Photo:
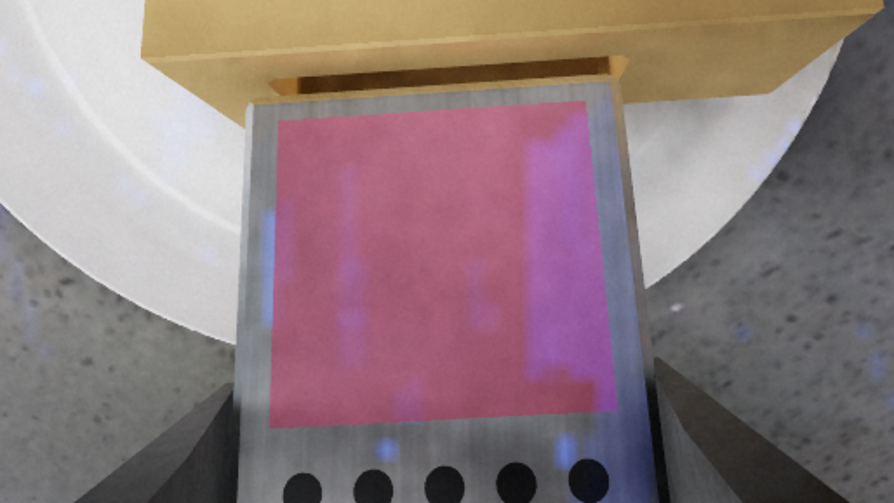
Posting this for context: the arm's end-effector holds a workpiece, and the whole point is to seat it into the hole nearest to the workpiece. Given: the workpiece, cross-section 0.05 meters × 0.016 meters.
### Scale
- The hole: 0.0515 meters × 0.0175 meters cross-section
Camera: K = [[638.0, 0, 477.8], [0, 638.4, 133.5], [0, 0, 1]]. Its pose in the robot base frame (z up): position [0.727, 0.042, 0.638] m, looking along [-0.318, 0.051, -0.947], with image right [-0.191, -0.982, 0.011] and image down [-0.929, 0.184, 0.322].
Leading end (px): (436, 100)
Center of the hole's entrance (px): (451, 87)
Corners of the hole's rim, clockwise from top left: (262, 79), (632, 54), (610, 94), (300, 114)
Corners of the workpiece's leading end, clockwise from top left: (242, 94), (620, 69), (603, 105), (283, 126)
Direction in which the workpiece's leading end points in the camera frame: [-0.05, -0.96, 0.26]
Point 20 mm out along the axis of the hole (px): (458, 219)
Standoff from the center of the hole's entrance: 3.5 mm
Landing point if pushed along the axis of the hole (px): (435, 77)

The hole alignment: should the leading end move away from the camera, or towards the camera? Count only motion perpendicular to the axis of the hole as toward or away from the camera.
Away

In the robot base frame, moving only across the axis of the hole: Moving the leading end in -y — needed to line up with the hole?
Yes

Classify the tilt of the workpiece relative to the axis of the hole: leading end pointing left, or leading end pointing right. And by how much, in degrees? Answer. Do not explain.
Right, 0.4°

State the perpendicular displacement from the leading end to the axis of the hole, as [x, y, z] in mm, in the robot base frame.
[-2.9, -1.7, -4.1]

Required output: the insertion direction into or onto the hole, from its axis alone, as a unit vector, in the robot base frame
[0.83, -0.10, -0.55]

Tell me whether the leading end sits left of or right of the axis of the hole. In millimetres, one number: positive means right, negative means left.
-2.3

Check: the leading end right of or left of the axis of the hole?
Left
